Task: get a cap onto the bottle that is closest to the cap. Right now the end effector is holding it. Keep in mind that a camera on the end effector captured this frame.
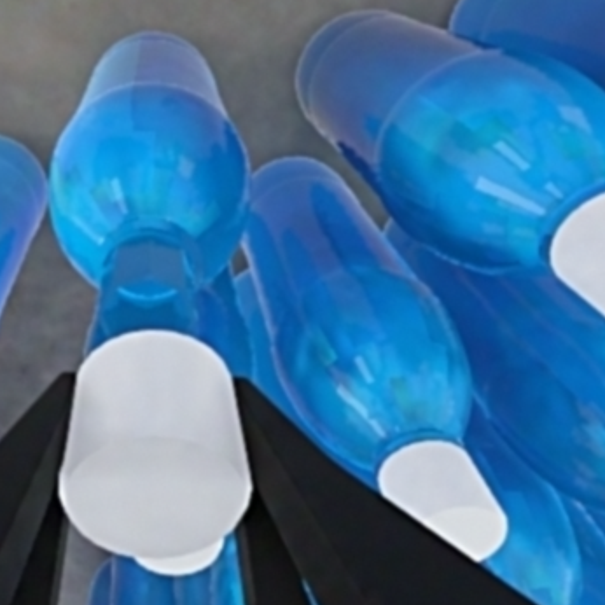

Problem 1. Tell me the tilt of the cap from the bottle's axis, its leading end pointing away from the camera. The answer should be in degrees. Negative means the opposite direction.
-0.2

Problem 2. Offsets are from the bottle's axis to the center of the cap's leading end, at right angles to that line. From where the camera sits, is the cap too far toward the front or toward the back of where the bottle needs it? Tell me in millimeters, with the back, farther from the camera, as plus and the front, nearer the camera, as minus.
-6 mm

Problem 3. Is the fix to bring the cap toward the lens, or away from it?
Away from the lens, 6 mm.

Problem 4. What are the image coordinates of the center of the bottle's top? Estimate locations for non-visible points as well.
(146, 317)

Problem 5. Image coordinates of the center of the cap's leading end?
(153, 394)

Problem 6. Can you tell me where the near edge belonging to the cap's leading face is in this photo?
(154, 330)

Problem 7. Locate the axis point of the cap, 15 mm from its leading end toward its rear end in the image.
(154, 456)

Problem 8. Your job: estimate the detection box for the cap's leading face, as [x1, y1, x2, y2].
[74, 330, 233, 451]

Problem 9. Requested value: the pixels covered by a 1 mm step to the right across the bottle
4.0

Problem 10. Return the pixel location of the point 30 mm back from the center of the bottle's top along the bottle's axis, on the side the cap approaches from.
(144, 402)

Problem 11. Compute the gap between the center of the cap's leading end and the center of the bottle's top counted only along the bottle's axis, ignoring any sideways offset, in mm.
34

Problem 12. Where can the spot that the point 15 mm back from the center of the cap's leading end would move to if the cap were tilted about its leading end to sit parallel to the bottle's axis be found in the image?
(153, 455)

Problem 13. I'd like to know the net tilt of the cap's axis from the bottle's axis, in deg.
0.8

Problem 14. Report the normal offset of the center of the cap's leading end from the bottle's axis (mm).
6
